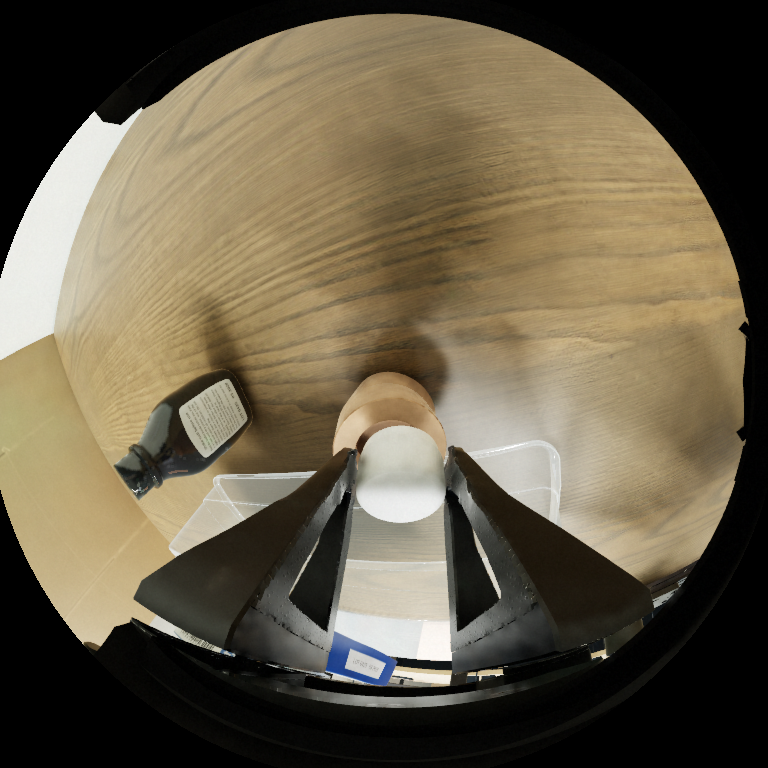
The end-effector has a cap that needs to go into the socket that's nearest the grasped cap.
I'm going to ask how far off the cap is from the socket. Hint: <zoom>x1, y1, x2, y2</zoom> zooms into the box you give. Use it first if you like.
<zoom>310, 330, 510, 530</zoom>
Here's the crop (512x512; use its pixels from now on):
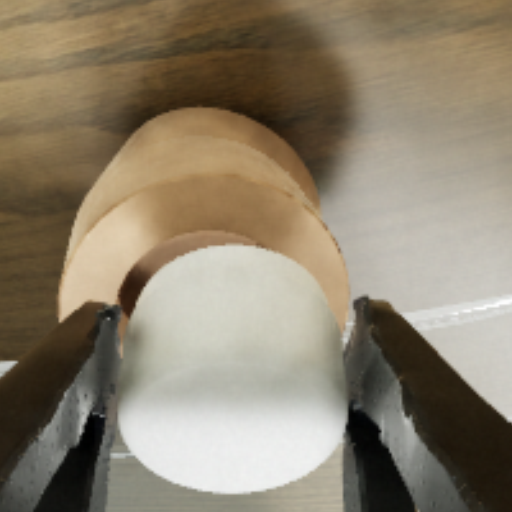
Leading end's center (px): [232, 323]
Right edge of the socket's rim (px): [296, 294]
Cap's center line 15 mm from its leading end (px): [232, 396]
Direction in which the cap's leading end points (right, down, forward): [0.04, -0.43, 0.90]
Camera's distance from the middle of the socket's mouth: 12.2 cm
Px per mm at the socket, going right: 5.8
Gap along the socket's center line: 16 mm
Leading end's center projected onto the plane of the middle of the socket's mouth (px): [220, 278]
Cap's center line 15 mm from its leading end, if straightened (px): [246, 379]

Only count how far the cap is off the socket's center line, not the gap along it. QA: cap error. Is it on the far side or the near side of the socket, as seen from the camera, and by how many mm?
Near side, 6 mm

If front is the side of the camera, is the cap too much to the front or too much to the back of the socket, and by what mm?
Too much to the front, 6 mm.

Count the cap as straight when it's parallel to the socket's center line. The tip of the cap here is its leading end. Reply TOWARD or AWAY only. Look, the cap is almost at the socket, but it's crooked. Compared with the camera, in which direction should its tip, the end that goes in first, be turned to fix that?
AWAY

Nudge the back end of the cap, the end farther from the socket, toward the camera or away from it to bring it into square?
Toward the camera
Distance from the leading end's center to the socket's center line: 7 mm
